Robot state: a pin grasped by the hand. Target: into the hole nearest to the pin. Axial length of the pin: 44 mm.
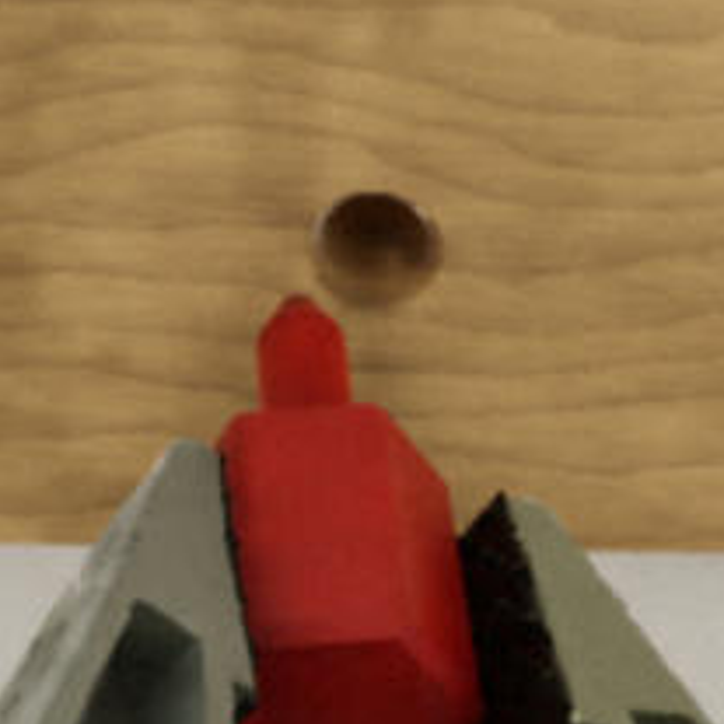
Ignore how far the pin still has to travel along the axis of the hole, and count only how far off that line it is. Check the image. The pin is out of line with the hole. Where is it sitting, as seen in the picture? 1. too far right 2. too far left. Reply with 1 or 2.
2

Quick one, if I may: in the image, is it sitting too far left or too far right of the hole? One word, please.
left

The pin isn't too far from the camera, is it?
Yes, it is.

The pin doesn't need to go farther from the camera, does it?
No, it doesn't.

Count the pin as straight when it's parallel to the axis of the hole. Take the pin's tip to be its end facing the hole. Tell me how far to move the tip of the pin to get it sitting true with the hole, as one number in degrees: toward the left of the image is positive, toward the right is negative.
-5°
